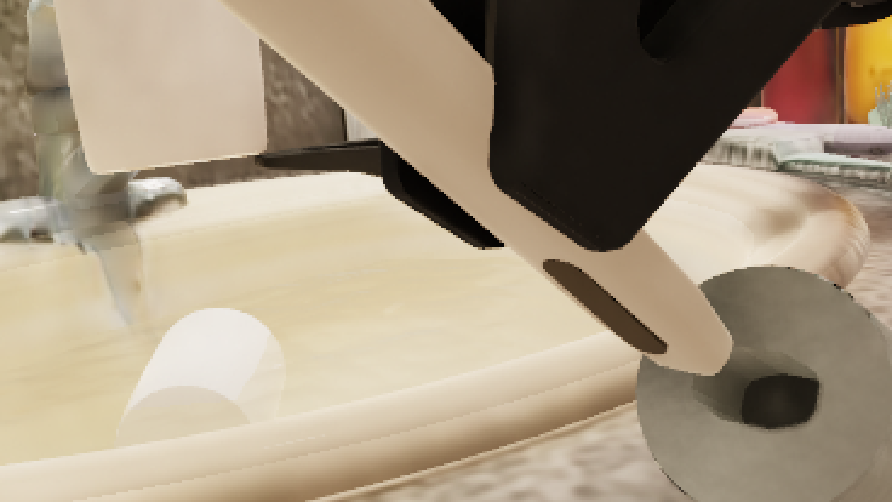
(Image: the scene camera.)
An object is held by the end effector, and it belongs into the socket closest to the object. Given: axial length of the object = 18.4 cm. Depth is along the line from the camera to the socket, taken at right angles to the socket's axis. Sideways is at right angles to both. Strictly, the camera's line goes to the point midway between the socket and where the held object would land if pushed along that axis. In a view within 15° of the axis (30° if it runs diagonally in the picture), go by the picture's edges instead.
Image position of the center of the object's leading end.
(705, 361)
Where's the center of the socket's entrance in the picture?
(752, 386)
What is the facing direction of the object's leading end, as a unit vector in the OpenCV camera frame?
[0.68, 0.54, 0.50]
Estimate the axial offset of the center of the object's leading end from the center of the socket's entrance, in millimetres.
7.1 mm
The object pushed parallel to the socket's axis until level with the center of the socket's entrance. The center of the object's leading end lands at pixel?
(732, 376)
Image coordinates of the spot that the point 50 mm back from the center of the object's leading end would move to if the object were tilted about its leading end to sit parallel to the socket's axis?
(400, 194)
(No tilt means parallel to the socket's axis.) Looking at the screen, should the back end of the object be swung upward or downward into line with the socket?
downward
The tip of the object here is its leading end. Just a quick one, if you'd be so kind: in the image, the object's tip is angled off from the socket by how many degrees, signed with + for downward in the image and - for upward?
+10°
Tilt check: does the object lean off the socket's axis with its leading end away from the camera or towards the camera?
towards
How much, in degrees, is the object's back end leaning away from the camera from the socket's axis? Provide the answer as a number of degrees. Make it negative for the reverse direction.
+12
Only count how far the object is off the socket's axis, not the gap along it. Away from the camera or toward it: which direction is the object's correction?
Toward the camera.
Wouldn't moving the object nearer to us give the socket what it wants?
Yes
